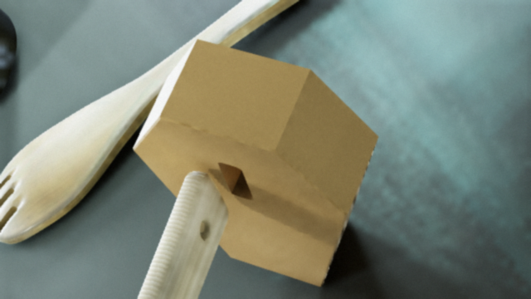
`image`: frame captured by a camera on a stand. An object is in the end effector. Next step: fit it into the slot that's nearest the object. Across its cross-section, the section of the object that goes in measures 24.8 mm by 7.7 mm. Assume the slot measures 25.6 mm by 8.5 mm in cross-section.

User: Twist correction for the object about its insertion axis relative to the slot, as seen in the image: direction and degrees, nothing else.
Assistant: clockwise 13°

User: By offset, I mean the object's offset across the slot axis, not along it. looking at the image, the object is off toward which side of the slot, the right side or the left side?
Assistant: the left side

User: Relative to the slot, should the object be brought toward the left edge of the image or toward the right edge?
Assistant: It should be brought toward the right edge.

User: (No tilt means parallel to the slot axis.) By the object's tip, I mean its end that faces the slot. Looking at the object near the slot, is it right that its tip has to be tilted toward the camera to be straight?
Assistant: Yes

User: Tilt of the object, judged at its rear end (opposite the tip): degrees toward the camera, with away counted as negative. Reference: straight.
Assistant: 13°

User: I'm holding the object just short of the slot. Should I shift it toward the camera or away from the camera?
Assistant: I should shift it toward the camera.
